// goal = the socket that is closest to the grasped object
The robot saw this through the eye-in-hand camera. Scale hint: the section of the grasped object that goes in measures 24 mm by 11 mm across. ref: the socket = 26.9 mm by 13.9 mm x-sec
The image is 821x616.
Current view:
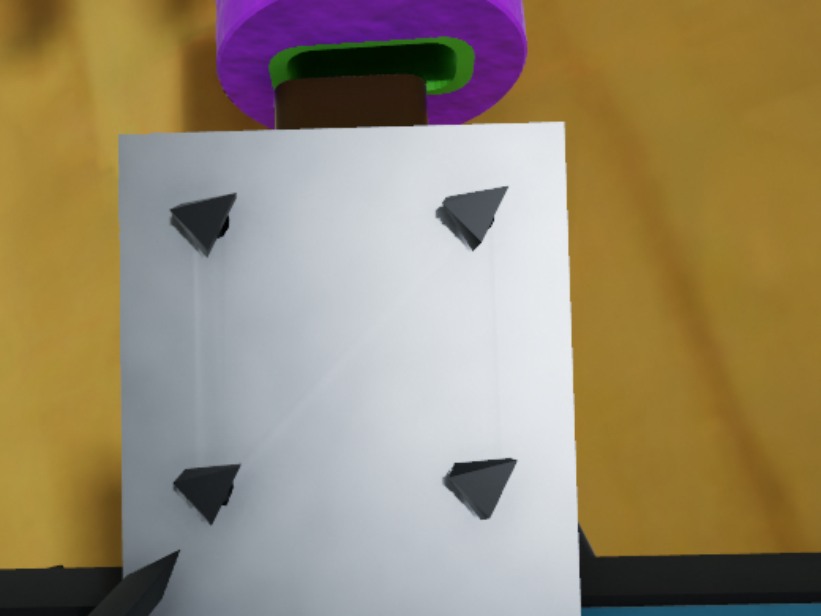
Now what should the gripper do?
Shift the grasped object 0.36 cm right and 0.11 cm toward the camera. Then slide it straight in.

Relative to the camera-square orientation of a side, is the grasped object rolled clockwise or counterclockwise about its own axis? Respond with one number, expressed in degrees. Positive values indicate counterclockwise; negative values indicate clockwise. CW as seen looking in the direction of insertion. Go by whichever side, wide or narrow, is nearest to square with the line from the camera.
1

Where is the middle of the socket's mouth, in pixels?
(371, 71)

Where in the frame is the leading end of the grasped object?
(350, 94)

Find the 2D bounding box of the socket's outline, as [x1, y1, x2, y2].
[286, 42, 456, 97]

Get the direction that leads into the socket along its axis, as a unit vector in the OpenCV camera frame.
[-0.04, -0.95, 0.31]

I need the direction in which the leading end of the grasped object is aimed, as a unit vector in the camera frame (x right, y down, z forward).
[-0.02, -0.95, 0.30]

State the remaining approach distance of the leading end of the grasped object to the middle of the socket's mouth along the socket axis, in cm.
0.32 cm

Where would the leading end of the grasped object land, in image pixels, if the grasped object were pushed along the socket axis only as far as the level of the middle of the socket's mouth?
(349, 76)
